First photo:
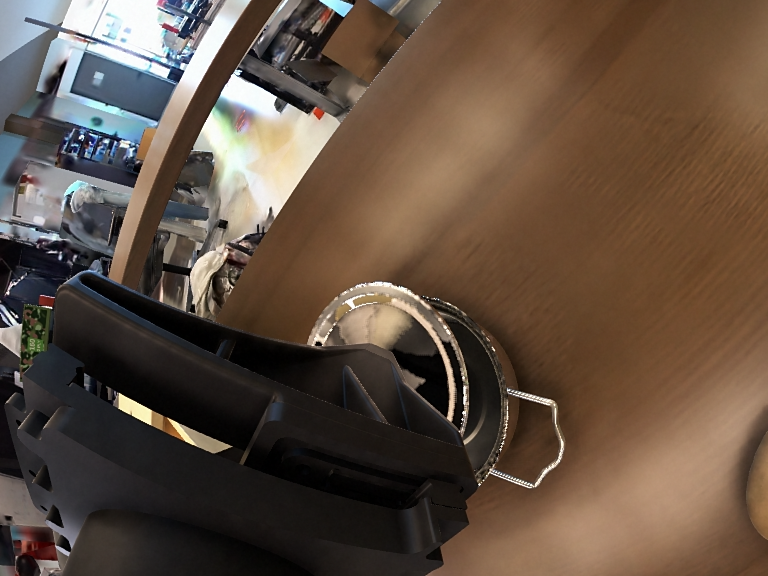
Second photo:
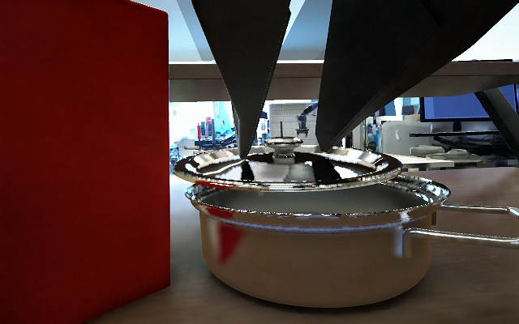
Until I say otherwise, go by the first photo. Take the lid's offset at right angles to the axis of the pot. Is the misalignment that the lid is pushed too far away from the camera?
Yes
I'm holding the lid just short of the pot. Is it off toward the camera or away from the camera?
It's off away from the camera.
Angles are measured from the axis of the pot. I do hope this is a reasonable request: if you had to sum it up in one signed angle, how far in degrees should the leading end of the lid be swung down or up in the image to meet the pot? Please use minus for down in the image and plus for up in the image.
-5°
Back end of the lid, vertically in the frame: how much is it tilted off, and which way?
5°, down
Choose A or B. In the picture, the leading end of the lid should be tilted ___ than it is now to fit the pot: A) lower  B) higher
A
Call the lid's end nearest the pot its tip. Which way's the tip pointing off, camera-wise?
Away from the camera.
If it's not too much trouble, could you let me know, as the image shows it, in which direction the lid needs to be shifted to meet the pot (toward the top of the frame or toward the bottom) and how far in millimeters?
Toward the bottom of the frame, 8.6 mm
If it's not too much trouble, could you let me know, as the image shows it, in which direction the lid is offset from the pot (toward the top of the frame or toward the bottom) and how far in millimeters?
Toward the top of the frame, 8.6 mm
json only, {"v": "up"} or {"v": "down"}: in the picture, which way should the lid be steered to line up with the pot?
{"v": "down"}
